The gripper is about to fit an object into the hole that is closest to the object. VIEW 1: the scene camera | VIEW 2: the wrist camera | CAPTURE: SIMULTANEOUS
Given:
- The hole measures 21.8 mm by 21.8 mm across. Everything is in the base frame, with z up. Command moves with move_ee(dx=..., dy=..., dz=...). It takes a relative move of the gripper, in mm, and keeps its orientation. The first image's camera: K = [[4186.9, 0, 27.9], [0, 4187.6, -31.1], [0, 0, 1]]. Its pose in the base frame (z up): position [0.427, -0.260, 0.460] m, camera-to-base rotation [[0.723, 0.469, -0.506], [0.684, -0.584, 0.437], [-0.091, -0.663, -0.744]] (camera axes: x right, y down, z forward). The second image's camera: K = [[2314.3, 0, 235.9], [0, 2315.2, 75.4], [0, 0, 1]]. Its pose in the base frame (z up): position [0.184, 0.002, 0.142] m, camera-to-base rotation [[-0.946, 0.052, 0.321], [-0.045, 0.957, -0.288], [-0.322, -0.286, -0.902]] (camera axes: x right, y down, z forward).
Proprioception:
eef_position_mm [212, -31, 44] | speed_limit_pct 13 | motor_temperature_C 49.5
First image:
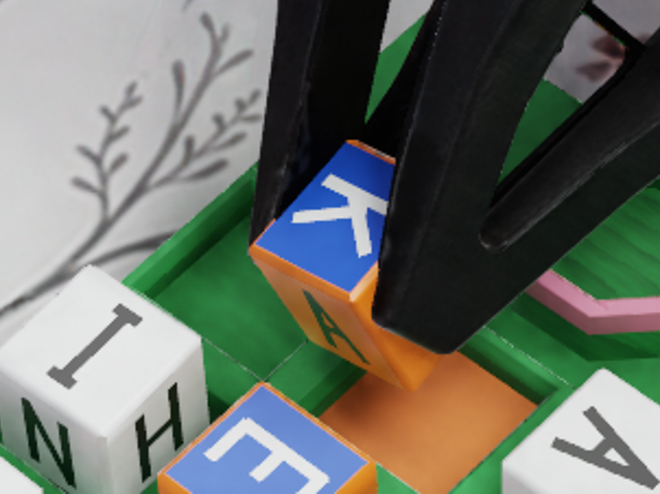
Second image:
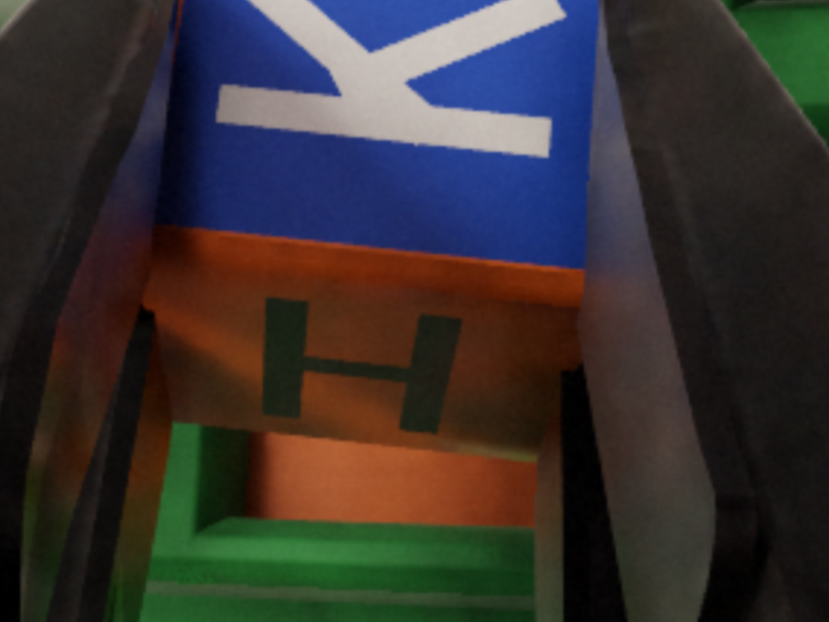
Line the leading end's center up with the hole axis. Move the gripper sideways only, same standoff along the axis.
move_ee(dx=2, dy=0, dz=0)
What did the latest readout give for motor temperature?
49.5 C
